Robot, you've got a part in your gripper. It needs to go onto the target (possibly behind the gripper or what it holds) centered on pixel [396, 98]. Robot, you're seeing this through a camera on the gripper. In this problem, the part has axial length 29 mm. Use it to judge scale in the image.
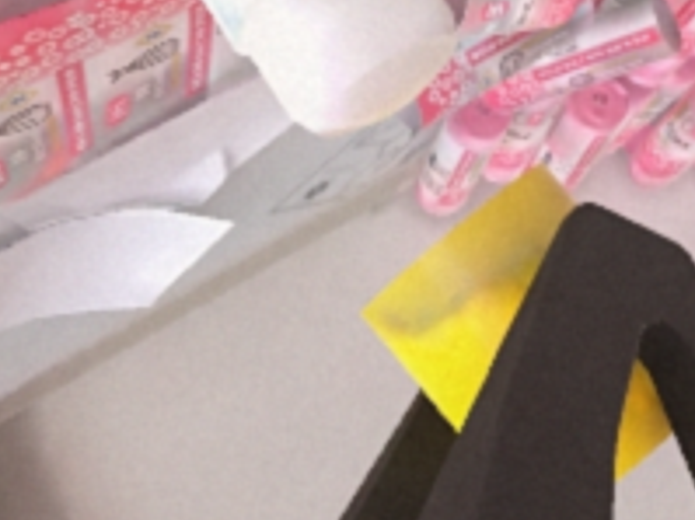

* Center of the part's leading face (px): (452, 238)
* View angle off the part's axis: 87°
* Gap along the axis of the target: 15 mm
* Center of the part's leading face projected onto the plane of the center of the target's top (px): (376, 127)
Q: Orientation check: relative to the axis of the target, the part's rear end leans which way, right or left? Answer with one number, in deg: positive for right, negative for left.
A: +5
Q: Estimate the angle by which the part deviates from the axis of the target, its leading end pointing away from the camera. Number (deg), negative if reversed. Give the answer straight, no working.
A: -6
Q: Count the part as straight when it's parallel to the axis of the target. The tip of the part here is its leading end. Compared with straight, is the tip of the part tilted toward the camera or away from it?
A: The tip is tilted 6° toward the camera.
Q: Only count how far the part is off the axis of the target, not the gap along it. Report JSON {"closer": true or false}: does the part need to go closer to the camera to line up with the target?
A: {"closer": true}
